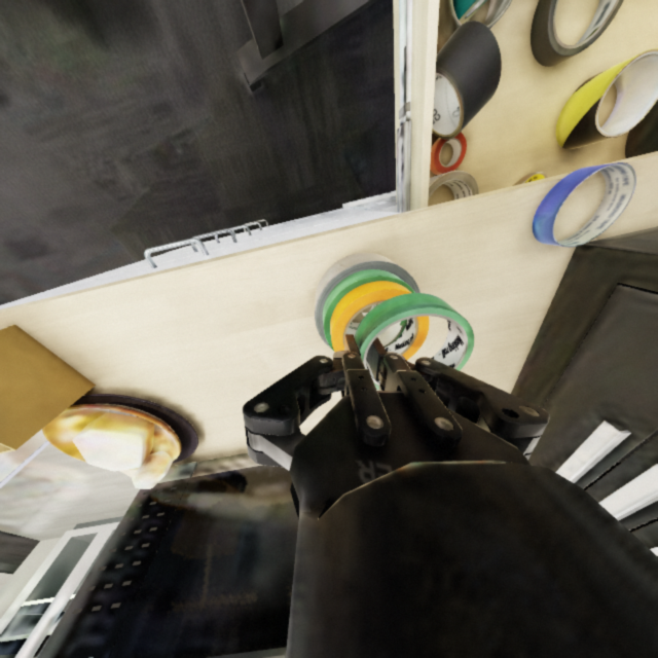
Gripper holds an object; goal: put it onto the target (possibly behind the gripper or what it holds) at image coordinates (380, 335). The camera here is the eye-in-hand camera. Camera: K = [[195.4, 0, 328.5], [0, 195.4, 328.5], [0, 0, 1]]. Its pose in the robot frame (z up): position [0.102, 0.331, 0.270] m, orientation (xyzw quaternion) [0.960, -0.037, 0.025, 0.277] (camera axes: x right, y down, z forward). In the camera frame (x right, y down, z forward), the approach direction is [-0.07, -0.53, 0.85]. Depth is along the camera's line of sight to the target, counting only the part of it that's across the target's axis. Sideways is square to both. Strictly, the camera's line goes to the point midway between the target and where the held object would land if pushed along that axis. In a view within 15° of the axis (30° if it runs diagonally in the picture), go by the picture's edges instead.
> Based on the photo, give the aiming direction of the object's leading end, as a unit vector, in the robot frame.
[0.06, 0.02, -1.00]
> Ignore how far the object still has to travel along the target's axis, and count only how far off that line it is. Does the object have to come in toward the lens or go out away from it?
out
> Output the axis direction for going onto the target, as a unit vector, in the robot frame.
[0.00, 0.00, -1.00]
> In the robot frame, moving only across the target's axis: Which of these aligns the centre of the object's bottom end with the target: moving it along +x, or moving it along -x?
-x
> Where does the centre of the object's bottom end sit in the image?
[403, 339]
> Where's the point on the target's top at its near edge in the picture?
[356, 298]
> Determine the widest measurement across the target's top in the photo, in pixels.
101 px
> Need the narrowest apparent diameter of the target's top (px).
79 px
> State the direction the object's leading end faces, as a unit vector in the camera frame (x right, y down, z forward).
[-0.01, -0.55, 0.84]
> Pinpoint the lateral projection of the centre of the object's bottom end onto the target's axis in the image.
[389, 352]
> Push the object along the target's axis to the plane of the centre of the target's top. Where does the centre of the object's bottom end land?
[392, 323]
